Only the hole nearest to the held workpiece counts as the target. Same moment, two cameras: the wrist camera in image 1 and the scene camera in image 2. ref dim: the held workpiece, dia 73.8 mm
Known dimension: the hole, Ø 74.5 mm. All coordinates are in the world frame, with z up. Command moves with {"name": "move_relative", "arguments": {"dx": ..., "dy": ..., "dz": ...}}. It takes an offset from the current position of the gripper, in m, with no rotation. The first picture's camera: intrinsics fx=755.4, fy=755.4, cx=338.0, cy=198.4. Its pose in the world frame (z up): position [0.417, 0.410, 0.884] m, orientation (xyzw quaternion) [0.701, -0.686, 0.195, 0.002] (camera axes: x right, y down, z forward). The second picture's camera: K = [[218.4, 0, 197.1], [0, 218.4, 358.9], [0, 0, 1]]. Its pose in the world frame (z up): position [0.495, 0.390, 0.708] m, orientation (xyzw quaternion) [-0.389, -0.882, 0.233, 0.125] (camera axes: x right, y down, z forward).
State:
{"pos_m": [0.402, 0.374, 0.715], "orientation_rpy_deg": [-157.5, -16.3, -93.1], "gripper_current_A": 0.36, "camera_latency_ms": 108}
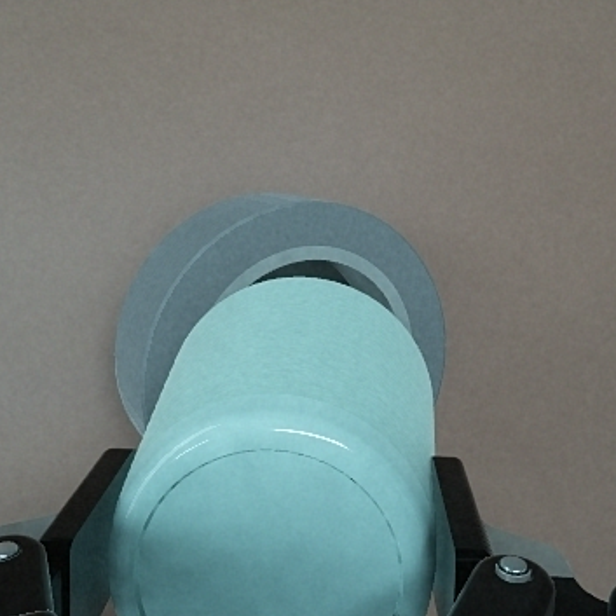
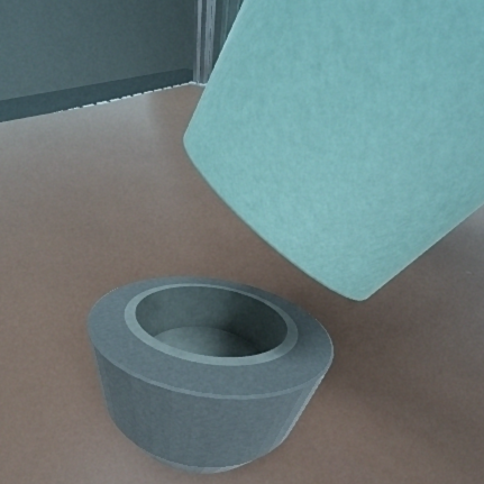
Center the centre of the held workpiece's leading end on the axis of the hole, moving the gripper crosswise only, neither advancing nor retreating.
{"name": "move_relative", "arguments": {"dx": 0.000, "dy": -0.023, "dz": -0.005}}

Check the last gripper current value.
0.36 A

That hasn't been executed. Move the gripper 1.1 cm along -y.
{"name": "move_relative", "arguments": {"dx": 0.000, "dy": -0.011, "dz": 0.000}}
